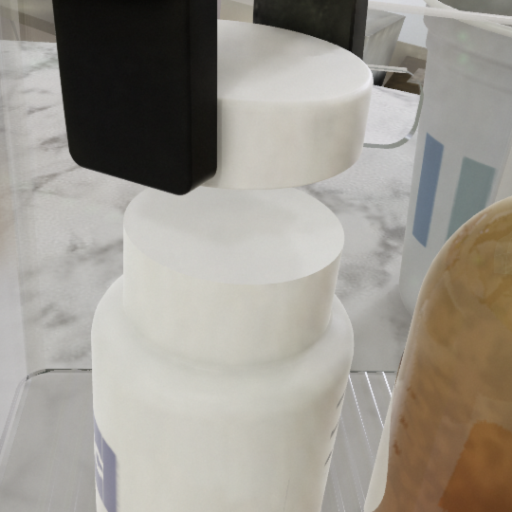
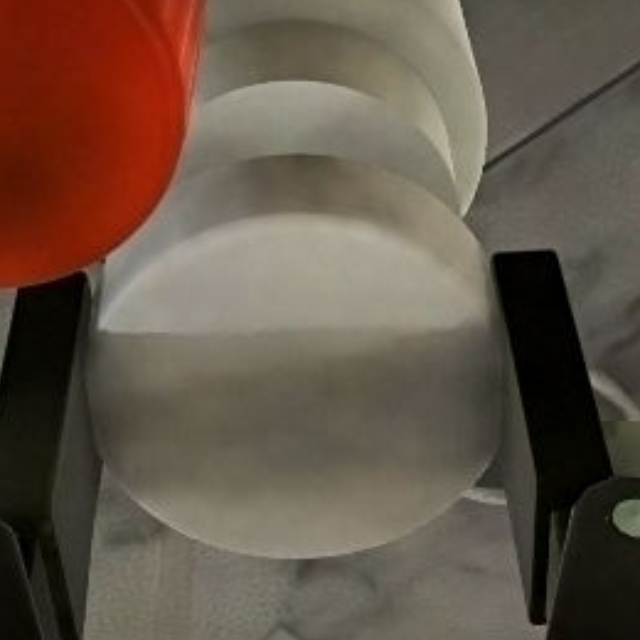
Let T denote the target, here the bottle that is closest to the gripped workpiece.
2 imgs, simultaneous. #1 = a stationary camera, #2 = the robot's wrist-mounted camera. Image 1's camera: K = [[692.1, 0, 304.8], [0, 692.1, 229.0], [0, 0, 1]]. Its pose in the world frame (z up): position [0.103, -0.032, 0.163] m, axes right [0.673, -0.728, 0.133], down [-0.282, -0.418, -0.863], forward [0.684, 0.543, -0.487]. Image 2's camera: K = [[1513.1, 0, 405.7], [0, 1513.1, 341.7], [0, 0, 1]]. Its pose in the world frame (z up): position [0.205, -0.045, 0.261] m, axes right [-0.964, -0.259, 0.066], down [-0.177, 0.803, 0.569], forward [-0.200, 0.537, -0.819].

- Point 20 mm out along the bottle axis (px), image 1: [246, 119]
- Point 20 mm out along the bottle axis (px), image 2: [298, 323]

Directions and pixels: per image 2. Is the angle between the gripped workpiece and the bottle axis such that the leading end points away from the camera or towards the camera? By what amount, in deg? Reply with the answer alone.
0°
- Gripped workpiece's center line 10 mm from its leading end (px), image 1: [234, 74]
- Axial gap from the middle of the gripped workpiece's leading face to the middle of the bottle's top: 17 mm
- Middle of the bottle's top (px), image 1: [236, 221]
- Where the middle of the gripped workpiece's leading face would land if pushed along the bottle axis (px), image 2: [297, 254]

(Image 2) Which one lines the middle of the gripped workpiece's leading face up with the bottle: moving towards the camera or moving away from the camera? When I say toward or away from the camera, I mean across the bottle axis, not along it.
Towards

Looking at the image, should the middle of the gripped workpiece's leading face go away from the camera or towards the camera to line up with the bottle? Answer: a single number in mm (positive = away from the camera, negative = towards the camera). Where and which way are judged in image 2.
-3
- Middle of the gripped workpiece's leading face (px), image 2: [298, 332]
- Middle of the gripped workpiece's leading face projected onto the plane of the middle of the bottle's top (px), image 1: [222, 215]
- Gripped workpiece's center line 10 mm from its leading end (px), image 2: [299, 383]
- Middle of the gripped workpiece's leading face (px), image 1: [229, 130]
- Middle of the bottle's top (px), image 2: [297, 232]
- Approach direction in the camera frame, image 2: [-0.07, -0.57, 0.82]

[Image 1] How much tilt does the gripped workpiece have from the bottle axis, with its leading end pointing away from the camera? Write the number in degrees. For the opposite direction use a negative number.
0
